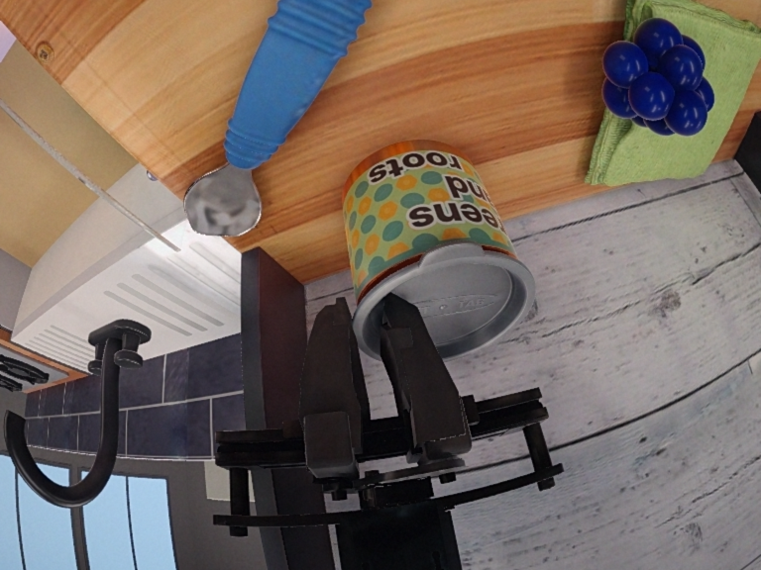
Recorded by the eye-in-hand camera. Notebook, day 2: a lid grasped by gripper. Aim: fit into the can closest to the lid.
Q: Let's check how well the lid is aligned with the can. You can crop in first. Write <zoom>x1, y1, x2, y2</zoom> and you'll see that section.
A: <zoom>290, 160, 590, 460</zoom>
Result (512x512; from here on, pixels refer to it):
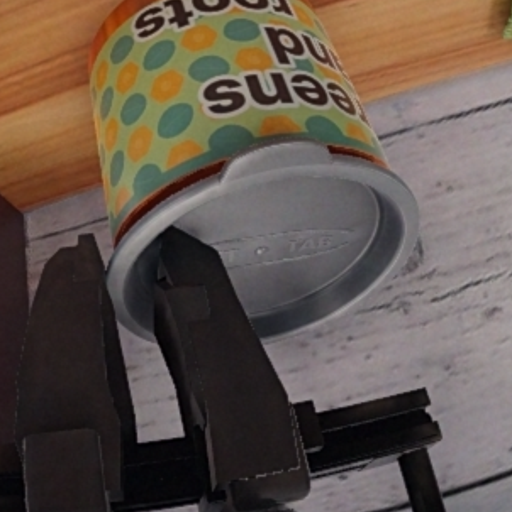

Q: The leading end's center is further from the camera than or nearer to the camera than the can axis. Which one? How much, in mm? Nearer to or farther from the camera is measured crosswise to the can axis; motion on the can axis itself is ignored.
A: nearer, 4 mm

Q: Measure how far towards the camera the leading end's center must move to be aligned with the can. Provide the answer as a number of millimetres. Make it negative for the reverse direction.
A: -4

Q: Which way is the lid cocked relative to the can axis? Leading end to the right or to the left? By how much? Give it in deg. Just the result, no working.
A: left, 2 deg

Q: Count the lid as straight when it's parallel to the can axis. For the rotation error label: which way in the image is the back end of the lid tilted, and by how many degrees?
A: Right, 2°

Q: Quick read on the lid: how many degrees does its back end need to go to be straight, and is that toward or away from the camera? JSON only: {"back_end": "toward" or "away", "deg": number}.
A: {"back_end": "away", "deg": 9}

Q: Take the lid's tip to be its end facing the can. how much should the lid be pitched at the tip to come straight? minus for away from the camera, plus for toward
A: +9°
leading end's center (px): (260, 249)
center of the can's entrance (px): (258, 232)
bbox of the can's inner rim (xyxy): [118, 149, 391, 289]
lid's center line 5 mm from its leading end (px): (266, 269)
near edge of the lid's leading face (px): (237, 166)
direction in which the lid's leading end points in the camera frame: [-0.14, -0.76, 0.63]
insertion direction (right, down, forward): [-0.15, -0.86, 0.49]
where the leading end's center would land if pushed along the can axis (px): (254, 225)
